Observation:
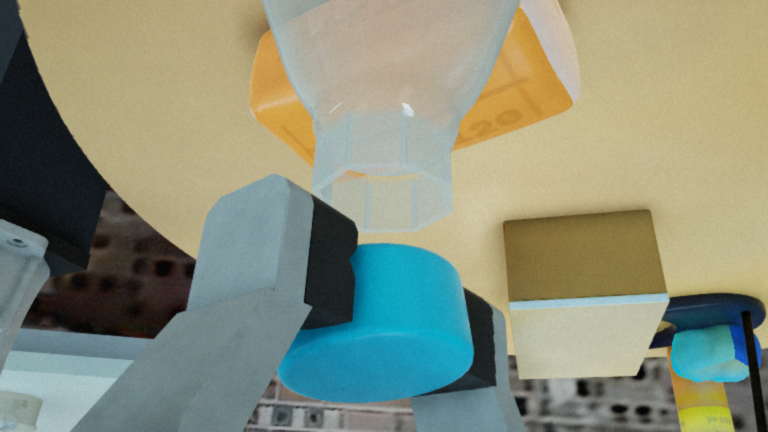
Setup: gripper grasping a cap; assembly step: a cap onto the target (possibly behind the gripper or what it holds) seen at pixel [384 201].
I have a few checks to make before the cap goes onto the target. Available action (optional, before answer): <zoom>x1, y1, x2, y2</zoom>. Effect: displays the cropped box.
<zoom>180, 40, 570, 430</zoom>
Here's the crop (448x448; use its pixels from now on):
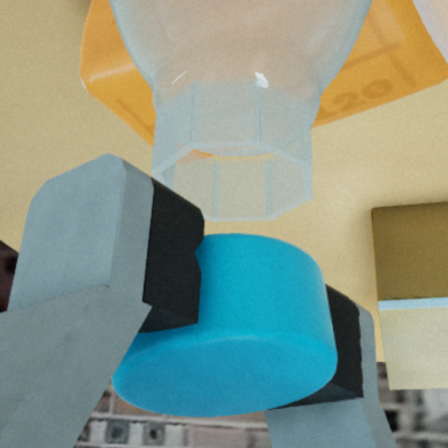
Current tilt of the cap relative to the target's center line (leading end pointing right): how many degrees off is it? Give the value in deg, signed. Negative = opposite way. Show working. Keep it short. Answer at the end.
Leading end at [218, 285]
10 mm back along its center line: [223, 348]
If it were straight, that would be at [215, 351]
The difference has a component of 7.9 px right
At about 7.13 px/mm, that's 7.9 / 7.13 = 1.1 mm
Its back end leans asin(1.1 / 10) = 6° that way, so its leading end points left
Final answer: -6
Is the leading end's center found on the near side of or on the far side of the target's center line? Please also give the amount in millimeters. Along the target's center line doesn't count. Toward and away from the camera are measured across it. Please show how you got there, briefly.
Leading end at [218, 285], target at [234, 185]
Gap along the axis ≈ 15.1 mm
Pushed straight on, it lands at [221, 196]
Its miss has a component of 11.4 px to the far side
Scale that way ≈ 3.22 px/mm
Offset = 11.4 / 3.22 = 3.5 mm
Final answer: far side, 3.5 mm
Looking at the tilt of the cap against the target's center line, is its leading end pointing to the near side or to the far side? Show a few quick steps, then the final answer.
Leading end at [218, 285]
10 mm back along its center line: [223, 348]
If it were straight, that would be at [215, 351]
The difference has a component of 1.9 px to the near side
At about 2.21 px/mm, that's 1.9 / 2.21 = 0.9 mm
Its back end leans asin(0.9 / 10) = 5° that way, so its leading end points to the far side
Final answer: far side
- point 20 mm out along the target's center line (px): [230, 308]
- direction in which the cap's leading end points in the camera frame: [-0.09, -0.83, 0.56]
